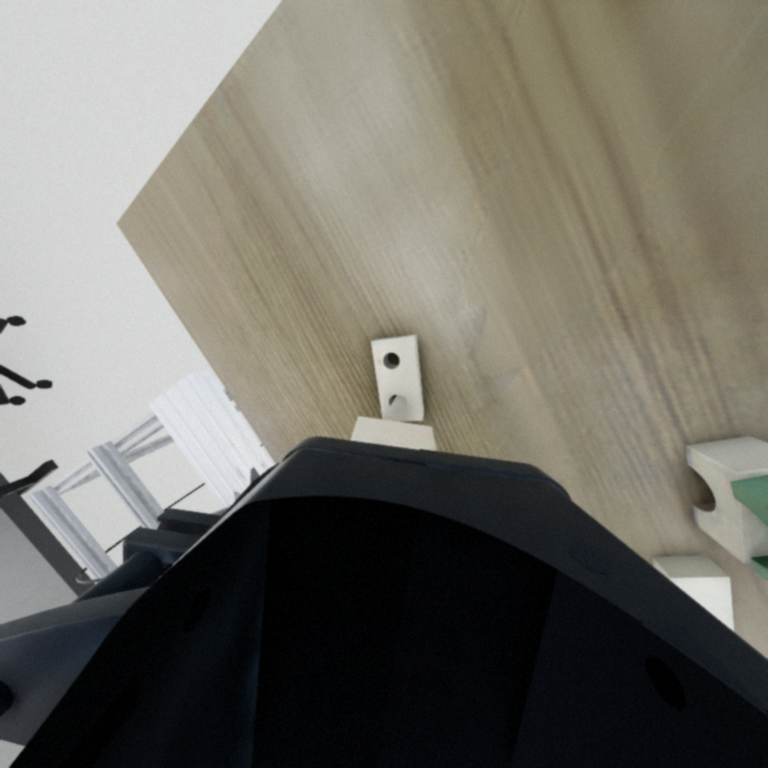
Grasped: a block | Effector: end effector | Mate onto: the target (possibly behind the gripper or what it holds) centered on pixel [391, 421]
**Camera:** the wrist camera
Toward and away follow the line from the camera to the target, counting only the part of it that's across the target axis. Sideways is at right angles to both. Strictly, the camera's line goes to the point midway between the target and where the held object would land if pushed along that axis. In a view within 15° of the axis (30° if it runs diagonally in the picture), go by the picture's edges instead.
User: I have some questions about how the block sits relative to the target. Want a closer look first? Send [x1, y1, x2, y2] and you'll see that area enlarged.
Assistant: [340, 390, 470, 520]
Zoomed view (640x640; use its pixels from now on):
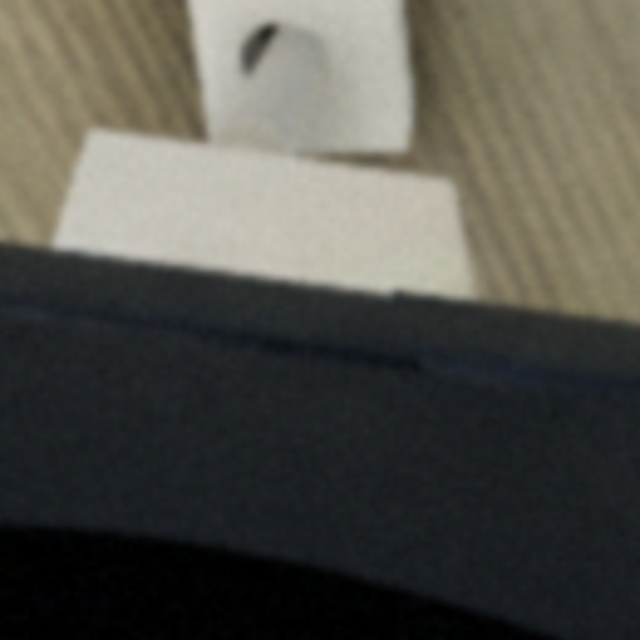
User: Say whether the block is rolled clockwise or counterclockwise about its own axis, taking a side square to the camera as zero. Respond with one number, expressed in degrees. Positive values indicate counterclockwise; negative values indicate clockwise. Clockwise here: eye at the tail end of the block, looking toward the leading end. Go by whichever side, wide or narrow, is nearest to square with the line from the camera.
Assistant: -4
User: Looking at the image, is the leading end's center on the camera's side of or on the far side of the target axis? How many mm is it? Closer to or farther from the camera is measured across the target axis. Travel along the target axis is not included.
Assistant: camera's side, 6.4 mm
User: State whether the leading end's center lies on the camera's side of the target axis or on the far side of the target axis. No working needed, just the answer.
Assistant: camera's side
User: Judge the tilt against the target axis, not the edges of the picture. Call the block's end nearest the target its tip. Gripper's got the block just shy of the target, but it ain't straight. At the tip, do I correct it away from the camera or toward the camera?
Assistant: Away
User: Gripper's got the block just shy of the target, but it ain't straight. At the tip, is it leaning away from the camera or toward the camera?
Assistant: Toward
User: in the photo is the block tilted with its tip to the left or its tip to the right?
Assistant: left
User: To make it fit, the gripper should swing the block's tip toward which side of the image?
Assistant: Right
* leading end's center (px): (249, 293)
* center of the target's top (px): (251, 155)
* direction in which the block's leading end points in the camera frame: [0.07, -0.41, 0.91]
